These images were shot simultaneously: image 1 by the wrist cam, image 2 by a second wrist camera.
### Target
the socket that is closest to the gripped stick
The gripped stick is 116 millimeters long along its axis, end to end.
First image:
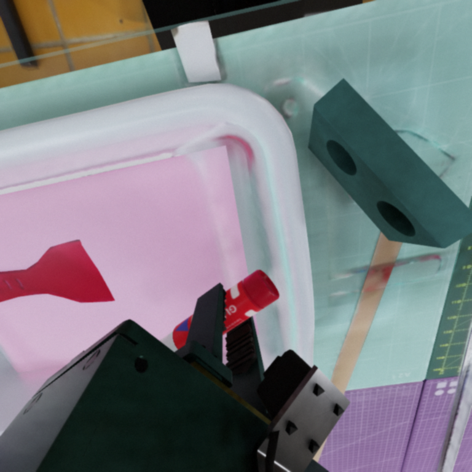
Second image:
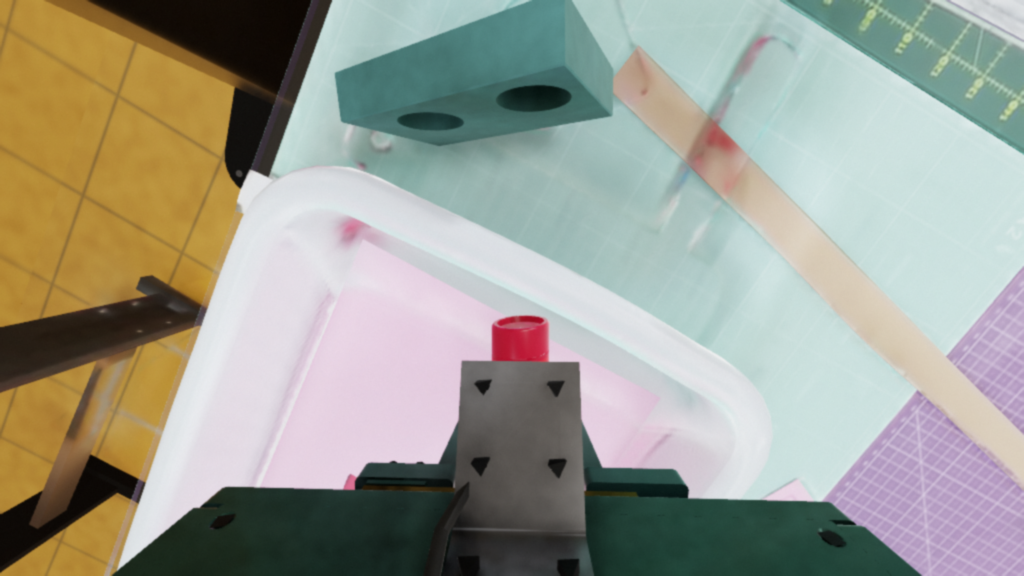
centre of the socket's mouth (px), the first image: [394, 218]
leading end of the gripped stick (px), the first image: [268, 282]
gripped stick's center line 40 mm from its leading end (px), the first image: [230, 311]
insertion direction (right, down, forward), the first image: [0.76, -0.61, -0.25]
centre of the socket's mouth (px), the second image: [533, 99]
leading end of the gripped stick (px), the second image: [520, 321]
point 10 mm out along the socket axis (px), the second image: [534, 127]
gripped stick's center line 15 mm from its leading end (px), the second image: [521, 351]
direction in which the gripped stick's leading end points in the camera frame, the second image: [-0.05, -0.99, -0.14]
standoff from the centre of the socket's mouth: 93.5 mm
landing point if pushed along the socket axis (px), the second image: [512, 107]
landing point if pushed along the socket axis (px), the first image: [380, 205]
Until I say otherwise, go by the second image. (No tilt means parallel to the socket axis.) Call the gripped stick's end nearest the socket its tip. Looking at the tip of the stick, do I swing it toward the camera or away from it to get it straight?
Toward
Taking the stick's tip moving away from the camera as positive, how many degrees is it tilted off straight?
4°
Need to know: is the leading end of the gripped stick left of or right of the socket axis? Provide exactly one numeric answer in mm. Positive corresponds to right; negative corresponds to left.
-8.9
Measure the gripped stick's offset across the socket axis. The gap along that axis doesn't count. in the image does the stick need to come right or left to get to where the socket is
right
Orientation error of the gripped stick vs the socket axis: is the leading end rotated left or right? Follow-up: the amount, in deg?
0 degrees
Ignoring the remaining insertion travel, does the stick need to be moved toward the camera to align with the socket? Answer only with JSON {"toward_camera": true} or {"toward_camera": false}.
{"toward_camera": true}
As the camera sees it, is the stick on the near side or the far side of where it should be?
the far side
